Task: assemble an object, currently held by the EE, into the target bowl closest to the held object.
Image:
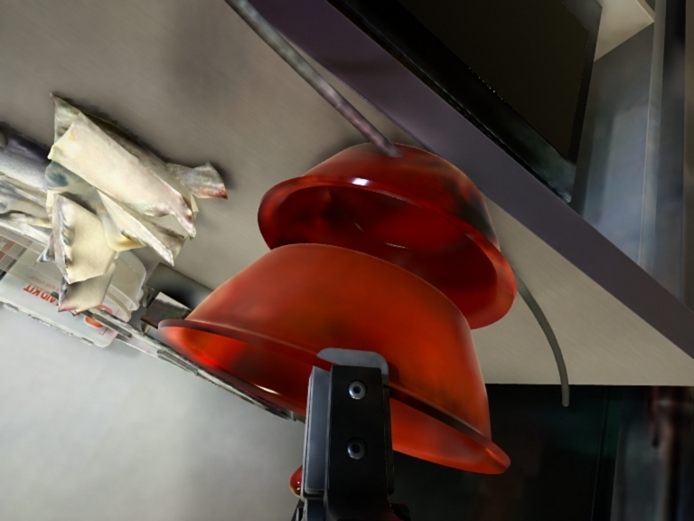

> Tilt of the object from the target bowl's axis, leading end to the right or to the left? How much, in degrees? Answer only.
1 degree left
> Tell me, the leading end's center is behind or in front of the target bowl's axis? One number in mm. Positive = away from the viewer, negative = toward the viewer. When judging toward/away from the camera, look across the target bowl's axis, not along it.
-28.1
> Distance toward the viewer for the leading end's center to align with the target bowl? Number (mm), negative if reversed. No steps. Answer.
-28.1
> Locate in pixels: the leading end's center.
(363, 299)
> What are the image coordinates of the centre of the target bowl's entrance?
(376, 270)
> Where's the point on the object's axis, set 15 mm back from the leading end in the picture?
(353, 326)
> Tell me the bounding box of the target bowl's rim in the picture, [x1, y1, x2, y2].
[263, 184, 507, 328]
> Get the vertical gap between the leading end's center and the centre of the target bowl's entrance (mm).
32.1
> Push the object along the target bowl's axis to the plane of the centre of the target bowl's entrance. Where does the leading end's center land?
(383, 248)
